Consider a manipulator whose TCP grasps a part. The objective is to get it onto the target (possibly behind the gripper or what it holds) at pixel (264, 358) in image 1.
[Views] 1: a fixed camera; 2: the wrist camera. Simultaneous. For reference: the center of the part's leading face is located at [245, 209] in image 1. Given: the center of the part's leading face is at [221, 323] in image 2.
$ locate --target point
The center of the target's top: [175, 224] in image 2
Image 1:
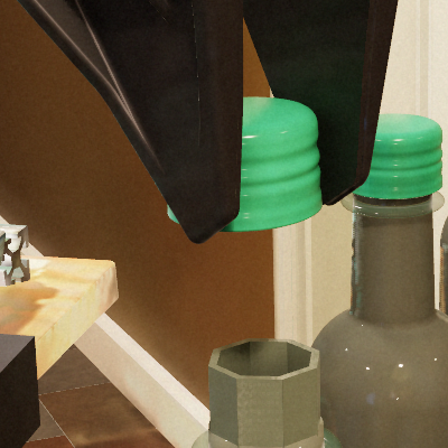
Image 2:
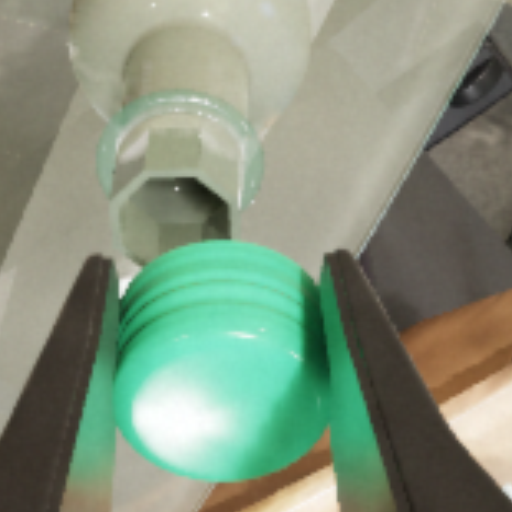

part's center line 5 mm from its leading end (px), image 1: [243, 180]
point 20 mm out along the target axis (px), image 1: [261, 249]
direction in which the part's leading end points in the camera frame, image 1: [0.05, 0.96, 0.28]
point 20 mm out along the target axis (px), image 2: [168, 306]
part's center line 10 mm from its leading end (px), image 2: [222, 376]
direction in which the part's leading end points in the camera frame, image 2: [0.01, -0.37, 0.93]
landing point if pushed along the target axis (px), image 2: [223, 196]
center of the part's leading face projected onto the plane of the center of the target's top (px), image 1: [249, 376]
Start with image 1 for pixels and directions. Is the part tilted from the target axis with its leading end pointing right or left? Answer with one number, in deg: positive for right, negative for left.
2
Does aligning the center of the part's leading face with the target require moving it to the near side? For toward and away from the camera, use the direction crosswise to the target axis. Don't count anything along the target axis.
no
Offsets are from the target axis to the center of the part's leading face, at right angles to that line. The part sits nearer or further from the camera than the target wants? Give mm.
Nearer, 8 mm.
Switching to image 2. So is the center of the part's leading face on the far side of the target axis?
no
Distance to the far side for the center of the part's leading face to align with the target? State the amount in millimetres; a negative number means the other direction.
5
